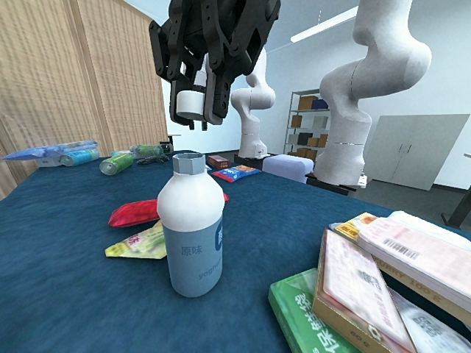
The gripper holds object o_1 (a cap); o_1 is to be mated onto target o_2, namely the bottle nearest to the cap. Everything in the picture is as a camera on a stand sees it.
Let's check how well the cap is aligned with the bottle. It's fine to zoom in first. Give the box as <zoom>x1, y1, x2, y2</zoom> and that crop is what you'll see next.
<zoom>150, 70, 250, 170</zoom>
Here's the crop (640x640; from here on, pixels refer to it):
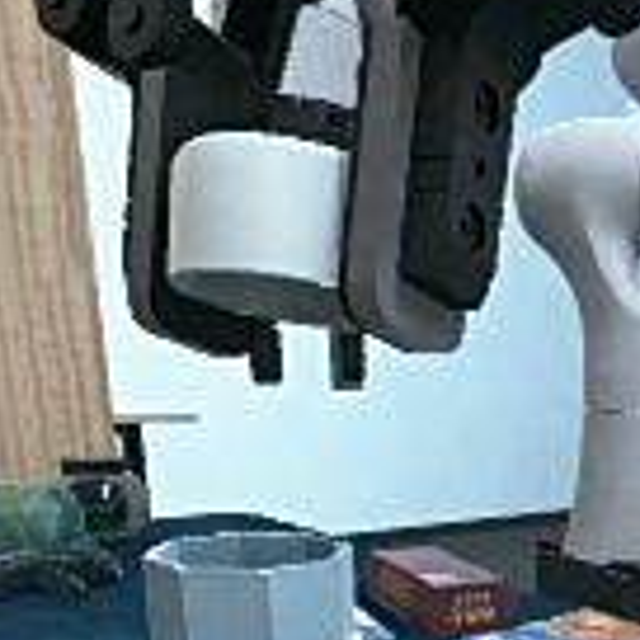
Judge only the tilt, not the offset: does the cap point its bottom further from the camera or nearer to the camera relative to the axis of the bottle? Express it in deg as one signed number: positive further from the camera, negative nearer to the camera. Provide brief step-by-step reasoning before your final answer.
If it were straight, the cap would be seen about 93° from end-on
It's seen about 101° from end-on
Its upper end leans 101 - 93 = 8° further from the camera, so its bottom points nearer to the camera
Final answer: -8
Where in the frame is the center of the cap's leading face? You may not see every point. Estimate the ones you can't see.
(293, 303)
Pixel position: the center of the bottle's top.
(251, 550)
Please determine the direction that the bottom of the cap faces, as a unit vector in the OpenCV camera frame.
[-0.10, 0.98, 0.17]
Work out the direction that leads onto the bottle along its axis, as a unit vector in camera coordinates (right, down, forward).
[-0.03, 0.94, 0.34]
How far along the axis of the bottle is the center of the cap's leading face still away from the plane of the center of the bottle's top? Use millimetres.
35.5 mm
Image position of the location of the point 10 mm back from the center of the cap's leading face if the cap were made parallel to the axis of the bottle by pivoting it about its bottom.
(289, 231)
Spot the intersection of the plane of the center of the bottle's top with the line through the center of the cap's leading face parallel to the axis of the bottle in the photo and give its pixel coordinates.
(306, 532)
